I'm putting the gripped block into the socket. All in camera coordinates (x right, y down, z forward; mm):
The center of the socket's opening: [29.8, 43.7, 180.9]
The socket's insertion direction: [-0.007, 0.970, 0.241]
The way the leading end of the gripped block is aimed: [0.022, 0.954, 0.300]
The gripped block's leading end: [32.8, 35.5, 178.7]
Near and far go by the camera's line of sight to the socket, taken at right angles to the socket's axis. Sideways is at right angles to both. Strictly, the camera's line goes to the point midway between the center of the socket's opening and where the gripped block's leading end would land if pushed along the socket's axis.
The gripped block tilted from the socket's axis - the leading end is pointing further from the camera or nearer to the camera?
further
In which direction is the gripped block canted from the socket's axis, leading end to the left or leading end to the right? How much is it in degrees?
right, 1°
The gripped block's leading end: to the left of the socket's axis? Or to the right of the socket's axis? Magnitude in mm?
right, 2.9 mm
